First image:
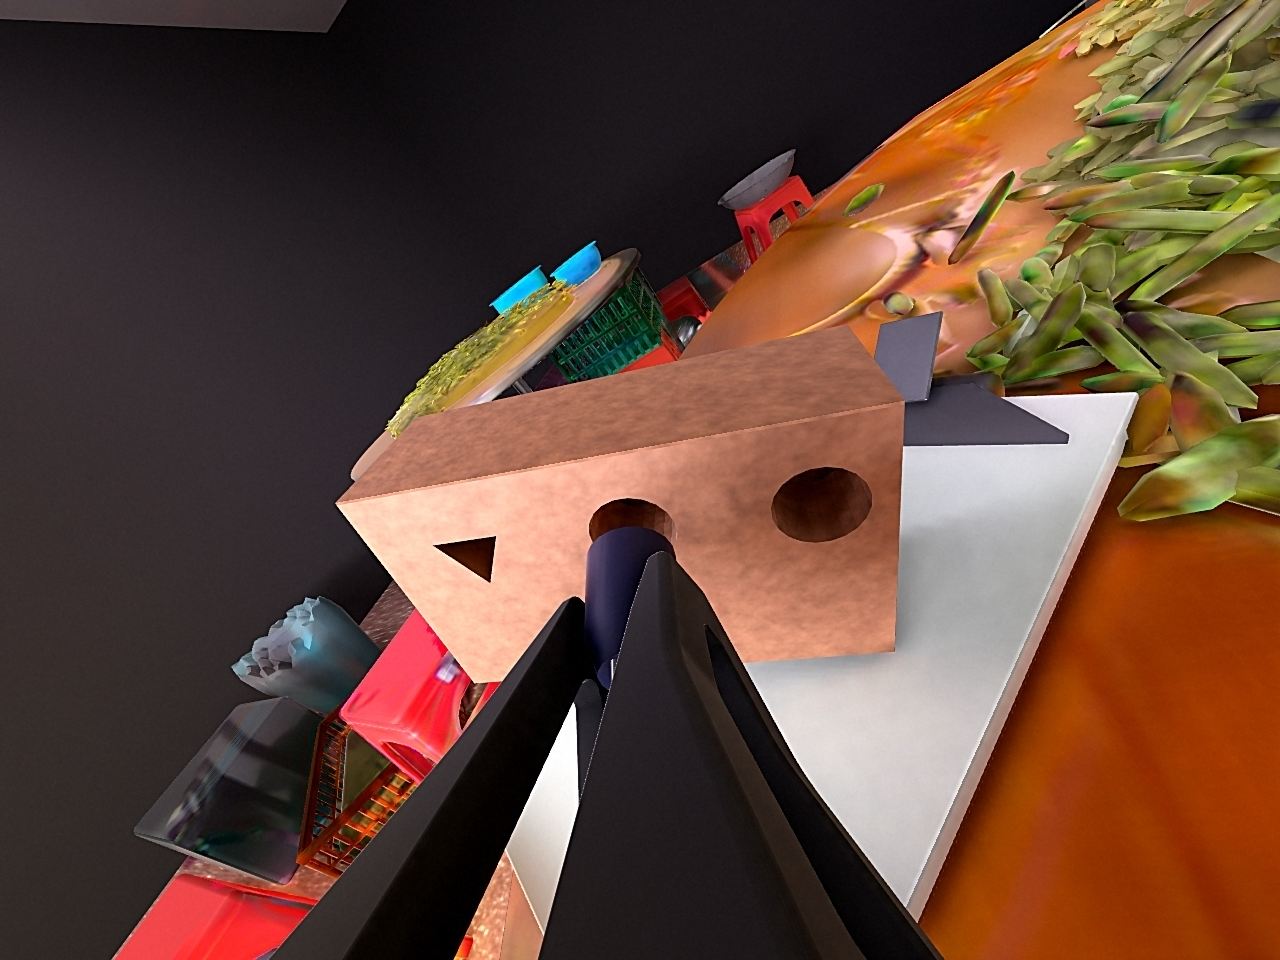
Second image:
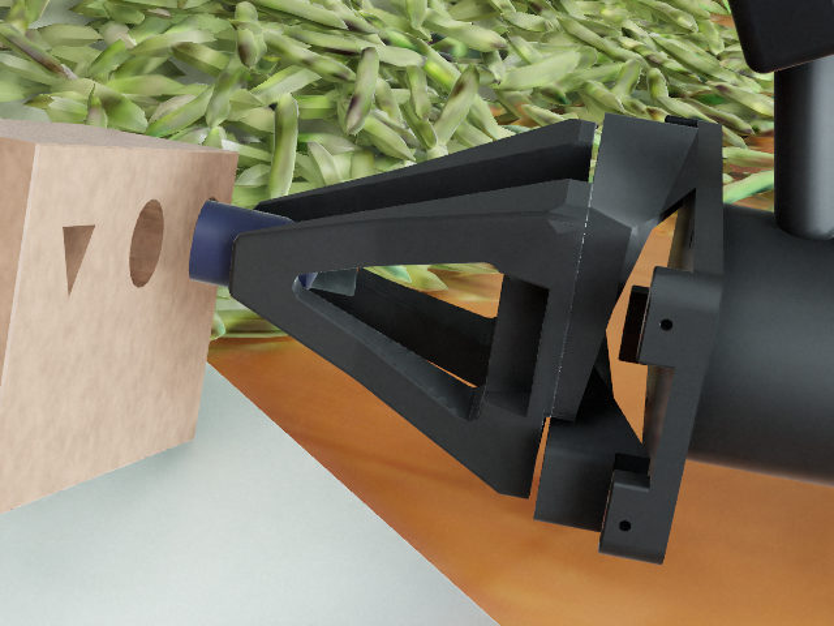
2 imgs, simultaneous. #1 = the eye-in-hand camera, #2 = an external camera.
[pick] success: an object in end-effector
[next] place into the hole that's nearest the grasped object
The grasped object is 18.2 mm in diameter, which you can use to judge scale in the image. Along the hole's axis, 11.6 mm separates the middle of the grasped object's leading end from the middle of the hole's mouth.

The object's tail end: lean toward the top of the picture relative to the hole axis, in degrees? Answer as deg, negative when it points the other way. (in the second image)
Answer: -1.4
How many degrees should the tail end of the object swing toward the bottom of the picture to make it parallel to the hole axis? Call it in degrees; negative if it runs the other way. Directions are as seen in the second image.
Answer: -1.4
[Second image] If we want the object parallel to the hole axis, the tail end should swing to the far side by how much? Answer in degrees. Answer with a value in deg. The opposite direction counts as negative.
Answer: -8.4
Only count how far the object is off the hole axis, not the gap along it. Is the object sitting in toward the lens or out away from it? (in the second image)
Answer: out
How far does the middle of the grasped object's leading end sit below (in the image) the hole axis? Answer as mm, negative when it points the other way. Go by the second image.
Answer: -3
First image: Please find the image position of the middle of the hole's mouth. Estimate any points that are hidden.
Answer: (632, 533)
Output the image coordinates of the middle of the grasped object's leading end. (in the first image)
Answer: (630, 560)
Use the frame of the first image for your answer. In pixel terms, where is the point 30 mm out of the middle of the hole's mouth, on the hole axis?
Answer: (615, 646)
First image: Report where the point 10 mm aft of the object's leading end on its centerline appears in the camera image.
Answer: (633, 598)
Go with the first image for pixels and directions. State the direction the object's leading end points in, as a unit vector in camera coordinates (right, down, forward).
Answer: [-0.06, -0.59, 0.81]
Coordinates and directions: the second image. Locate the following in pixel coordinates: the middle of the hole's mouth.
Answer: (146, 243)
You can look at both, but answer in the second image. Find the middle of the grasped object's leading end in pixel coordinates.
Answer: (199, 240)
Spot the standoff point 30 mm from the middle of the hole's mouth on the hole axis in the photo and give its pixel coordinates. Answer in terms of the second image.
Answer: (273, 267)
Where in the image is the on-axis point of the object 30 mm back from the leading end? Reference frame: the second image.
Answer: (330, 268)
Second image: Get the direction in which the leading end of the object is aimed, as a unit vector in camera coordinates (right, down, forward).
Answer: [-0.98, -0.21, 0.06]
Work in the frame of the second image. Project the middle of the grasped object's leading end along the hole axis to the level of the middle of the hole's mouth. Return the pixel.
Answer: (151, 231)
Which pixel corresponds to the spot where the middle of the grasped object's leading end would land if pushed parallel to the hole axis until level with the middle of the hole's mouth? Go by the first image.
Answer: (636, 523)
